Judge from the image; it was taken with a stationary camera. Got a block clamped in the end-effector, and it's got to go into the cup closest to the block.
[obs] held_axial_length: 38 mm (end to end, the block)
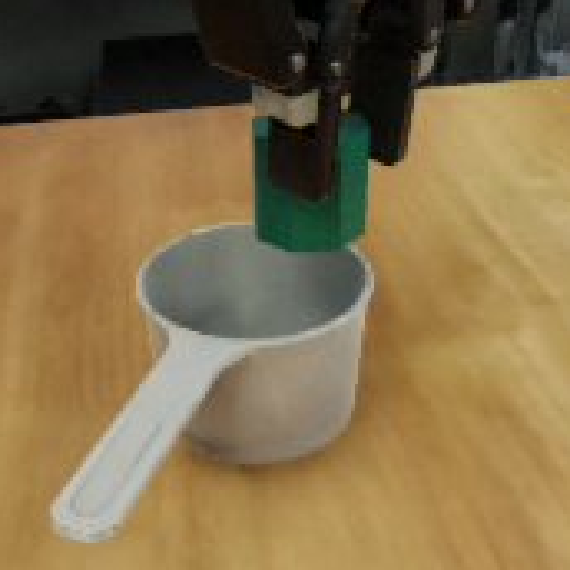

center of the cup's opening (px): x=254, y=275
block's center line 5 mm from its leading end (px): x=308, y=214
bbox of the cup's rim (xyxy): [143, 223, 365, 338]
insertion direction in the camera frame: [0.04, 0.85, 0.52]
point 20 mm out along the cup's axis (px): x=252, y=227
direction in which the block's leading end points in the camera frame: [0.03, 0.88, 0.48]
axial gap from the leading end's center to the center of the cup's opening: 22.2 mm
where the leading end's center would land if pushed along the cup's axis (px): x=308, y=282
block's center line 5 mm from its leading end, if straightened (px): x=308, y=214

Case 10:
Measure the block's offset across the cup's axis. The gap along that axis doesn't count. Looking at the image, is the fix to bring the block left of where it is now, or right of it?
The fix is to bring it left.

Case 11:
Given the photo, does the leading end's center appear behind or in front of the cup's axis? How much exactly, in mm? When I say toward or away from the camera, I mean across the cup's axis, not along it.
Can't tell exactly from this view: probably between 12.0 mm in front and 2.0 mm in front. A closer look or another angle would help.
